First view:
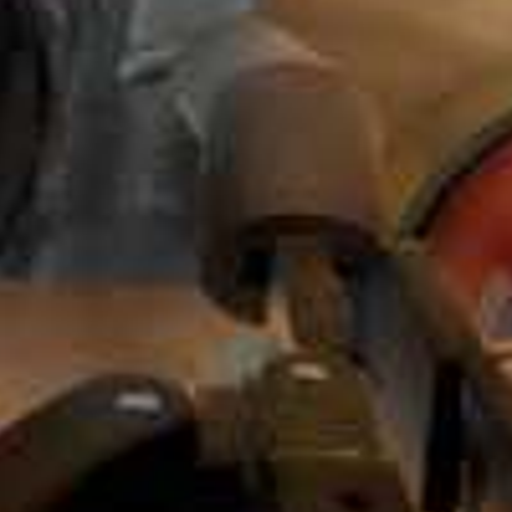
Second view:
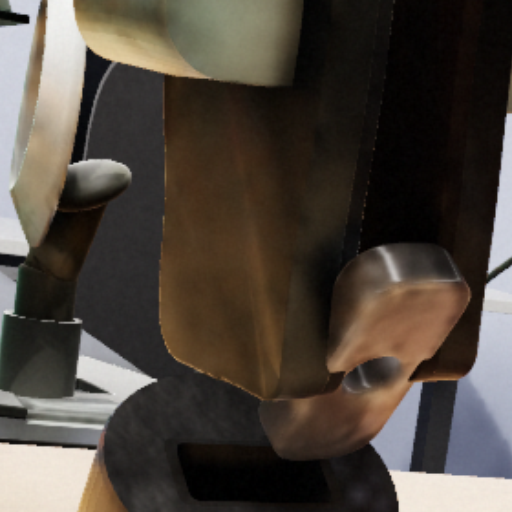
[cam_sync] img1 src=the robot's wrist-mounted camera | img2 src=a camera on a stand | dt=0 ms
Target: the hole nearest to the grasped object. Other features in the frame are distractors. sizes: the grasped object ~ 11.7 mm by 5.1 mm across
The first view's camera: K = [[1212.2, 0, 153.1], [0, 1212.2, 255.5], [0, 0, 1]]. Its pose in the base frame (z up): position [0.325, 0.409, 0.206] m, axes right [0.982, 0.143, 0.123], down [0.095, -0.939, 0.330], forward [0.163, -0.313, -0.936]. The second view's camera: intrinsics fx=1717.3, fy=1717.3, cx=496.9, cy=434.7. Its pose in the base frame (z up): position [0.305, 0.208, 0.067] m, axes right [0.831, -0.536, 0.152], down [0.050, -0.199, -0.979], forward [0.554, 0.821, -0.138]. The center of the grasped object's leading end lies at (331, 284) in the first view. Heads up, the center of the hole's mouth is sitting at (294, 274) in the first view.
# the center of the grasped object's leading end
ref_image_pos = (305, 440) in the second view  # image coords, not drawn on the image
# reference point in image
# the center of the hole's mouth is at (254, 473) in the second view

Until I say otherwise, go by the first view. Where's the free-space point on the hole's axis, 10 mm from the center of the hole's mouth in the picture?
(297, 328)
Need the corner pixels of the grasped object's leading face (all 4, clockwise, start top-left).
(300, 275), (367, 276), (361, 292), (296, 291)
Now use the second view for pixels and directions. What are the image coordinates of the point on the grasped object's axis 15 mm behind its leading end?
(371, 339)
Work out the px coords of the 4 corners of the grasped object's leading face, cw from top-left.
(250, 423), (337, 415), (358, 457), (271, 466)
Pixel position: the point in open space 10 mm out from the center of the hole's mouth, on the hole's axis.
(285, 395)
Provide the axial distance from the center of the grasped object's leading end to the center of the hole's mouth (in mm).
2.4 mm
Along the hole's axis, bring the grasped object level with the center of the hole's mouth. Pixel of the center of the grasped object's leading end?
(298, 458)
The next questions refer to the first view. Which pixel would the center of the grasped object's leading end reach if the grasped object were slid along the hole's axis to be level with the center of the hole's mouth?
(330, 271)
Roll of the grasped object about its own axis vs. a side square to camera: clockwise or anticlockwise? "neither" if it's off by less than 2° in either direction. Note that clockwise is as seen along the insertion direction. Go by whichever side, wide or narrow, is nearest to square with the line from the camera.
Clockwise
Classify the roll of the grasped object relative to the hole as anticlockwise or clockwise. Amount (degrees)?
Anticlockwise, 12°
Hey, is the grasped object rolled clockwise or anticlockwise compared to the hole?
Anticlockwise
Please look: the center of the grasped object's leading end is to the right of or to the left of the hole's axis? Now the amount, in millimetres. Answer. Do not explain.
Right, 5.4 mm
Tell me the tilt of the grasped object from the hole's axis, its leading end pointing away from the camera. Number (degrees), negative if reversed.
-10
